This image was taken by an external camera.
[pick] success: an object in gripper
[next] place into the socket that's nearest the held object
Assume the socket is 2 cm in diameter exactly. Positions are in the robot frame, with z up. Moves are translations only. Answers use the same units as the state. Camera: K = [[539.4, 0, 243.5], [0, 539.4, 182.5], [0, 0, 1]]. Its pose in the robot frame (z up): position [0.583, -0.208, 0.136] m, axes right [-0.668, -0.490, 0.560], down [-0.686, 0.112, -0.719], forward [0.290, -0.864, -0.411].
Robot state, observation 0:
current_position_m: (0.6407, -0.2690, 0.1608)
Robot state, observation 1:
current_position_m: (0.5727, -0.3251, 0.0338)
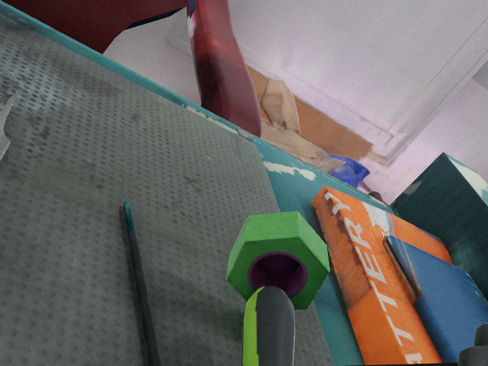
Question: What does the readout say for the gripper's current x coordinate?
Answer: 0.5727
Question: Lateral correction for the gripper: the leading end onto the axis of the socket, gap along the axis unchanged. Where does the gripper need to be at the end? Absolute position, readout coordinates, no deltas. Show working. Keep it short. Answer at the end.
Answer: Now at (0.5727, -0.3251, 0.0338)
Move by (-0.0007, -0.0004, 0.0034)
x: 0.5727 - 0.0007 = 0.5720
y: -0.3251 - 0.0004 = -0.3255
z: 0.0338 + 0.0034 = 0.0372
Answer: (0.5720, -0.3255, 0.0372)
